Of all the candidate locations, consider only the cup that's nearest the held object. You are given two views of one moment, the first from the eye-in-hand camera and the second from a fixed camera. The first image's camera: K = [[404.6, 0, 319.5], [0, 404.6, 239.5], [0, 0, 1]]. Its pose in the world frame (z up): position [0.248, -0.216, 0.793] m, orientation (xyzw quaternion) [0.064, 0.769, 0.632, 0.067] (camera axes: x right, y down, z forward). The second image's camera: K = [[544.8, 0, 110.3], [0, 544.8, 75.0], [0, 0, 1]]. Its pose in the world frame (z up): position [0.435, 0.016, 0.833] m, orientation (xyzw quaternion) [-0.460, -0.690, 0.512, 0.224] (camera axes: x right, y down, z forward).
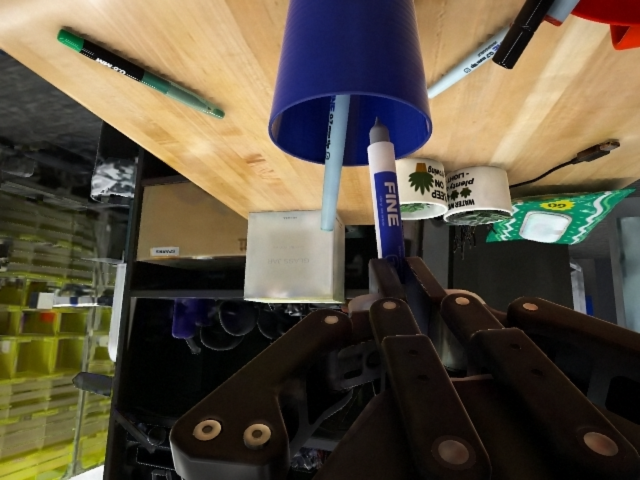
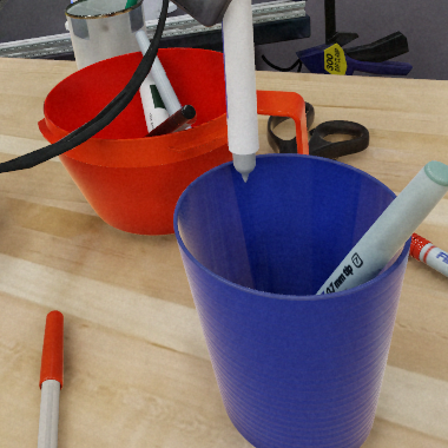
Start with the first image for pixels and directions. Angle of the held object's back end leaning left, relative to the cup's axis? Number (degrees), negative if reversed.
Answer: -4.8

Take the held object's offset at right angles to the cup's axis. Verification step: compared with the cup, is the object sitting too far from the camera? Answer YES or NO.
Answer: NO

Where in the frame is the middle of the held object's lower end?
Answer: (377, 116)

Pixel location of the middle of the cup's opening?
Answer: (349, 136)

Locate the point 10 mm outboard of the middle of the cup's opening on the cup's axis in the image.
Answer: (348, 155)

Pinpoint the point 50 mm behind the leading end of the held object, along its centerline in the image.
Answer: (387, 223)

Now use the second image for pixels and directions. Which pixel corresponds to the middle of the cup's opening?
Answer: (284, 212)

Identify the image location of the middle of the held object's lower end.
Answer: (245, 181)

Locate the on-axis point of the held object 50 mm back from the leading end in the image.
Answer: (238, 63)

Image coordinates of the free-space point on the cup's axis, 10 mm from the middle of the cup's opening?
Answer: (283, 189)

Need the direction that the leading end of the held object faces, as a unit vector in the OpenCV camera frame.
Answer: [0.13, 0.94, 0.31]

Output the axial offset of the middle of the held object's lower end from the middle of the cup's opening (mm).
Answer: 0.1 mm

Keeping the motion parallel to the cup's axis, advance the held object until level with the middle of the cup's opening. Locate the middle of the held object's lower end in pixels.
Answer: (245, 181)

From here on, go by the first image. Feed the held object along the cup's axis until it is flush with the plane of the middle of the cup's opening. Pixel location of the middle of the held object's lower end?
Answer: (377, 116)

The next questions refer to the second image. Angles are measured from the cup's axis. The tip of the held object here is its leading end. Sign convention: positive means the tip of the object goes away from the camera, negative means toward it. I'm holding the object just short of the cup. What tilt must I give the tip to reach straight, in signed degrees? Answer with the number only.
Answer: 4.7
